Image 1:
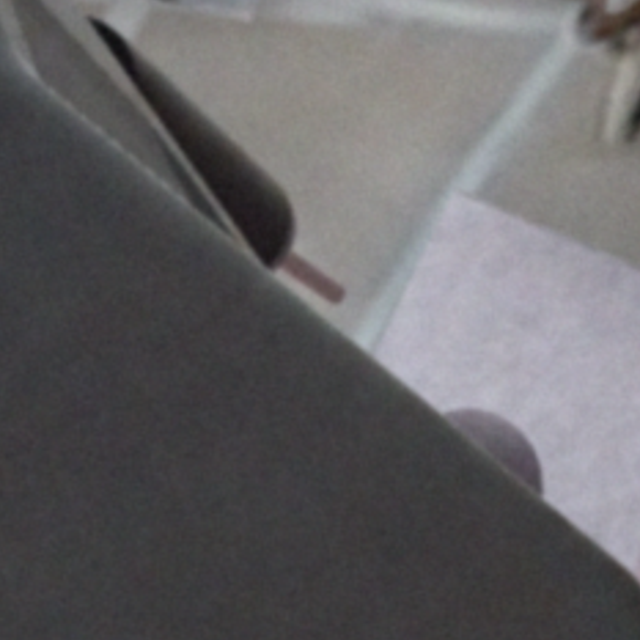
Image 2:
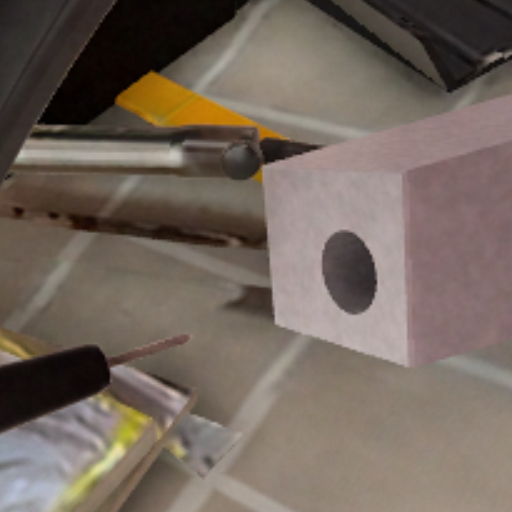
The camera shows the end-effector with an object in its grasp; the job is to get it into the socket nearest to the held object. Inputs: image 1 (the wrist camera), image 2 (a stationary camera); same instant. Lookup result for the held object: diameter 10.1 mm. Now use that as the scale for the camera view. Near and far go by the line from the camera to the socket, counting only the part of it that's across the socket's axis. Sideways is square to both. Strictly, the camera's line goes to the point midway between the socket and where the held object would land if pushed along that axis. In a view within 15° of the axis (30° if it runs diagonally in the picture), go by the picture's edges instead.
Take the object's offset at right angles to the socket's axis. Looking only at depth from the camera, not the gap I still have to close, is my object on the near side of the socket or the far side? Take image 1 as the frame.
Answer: It's on the far side.

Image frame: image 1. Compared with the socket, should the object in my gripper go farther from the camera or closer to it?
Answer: It should go closer to the camera.

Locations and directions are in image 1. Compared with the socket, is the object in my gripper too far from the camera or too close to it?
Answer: It's too far from the camera.

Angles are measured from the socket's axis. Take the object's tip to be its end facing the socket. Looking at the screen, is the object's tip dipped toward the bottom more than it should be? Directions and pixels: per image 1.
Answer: Yes

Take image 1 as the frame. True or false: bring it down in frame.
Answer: True

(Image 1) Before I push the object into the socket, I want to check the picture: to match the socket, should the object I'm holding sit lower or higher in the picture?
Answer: lower

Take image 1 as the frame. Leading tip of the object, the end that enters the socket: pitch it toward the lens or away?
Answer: Away

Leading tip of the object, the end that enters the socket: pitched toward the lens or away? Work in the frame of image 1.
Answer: Toward the lens

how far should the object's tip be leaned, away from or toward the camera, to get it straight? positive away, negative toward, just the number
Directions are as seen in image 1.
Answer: +3°
